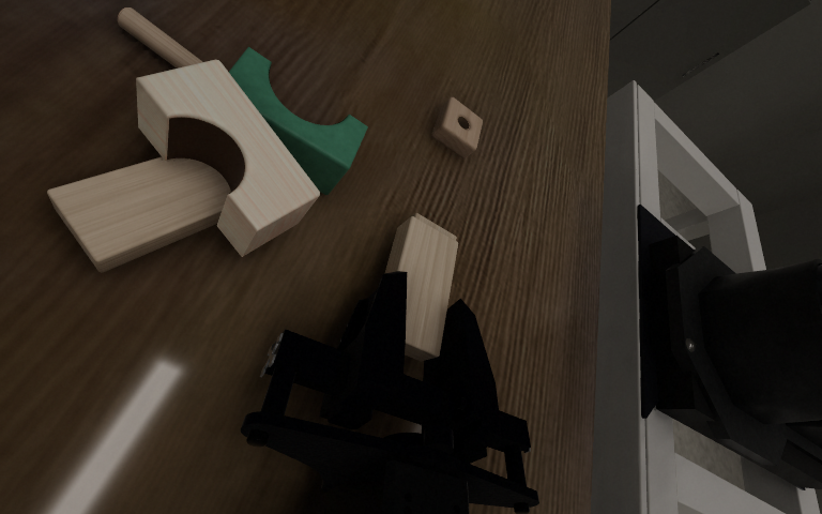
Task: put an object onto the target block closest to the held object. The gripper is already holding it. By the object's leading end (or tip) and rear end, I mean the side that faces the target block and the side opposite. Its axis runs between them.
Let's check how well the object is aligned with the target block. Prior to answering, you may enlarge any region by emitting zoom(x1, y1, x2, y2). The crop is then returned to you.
zoom(220, 120, 540, 440)
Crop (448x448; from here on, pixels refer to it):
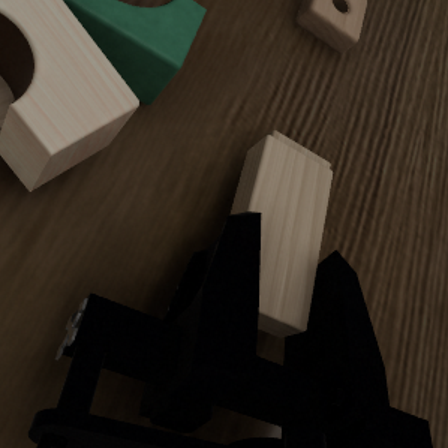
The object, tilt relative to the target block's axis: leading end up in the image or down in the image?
Down
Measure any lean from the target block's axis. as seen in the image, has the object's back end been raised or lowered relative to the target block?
it's been raised.
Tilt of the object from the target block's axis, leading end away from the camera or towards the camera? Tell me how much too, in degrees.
Towards, 1.9 degrees
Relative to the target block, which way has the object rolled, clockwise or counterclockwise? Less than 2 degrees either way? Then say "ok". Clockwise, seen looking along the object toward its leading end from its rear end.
ok
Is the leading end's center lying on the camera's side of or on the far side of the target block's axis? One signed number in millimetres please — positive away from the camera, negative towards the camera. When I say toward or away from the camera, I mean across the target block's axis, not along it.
-18.5
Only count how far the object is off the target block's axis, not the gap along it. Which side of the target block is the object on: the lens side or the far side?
the lens side
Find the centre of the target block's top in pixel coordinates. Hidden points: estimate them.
(288, 210)
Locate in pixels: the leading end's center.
(262, 239)
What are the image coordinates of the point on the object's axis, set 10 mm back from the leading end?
(279, 230)
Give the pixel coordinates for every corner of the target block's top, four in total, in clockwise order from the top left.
(274, 127), (333, 162), (302, 301), (232, 269)
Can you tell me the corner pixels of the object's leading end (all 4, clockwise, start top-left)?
(246, 149), (310, 185), (280, 339), (203, 307)
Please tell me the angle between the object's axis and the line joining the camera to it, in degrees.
37.0 degrees
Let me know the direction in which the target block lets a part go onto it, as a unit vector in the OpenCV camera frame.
[-0.53, 0.31, 0.79]
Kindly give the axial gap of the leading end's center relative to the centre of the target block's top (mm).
4.6 mm
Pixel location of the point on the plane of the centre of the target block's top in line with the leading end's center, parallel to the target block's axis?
(255, 242)
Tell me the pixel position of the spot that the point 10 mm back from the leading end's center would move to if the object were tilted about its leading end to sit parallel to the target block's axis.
(279, 231)
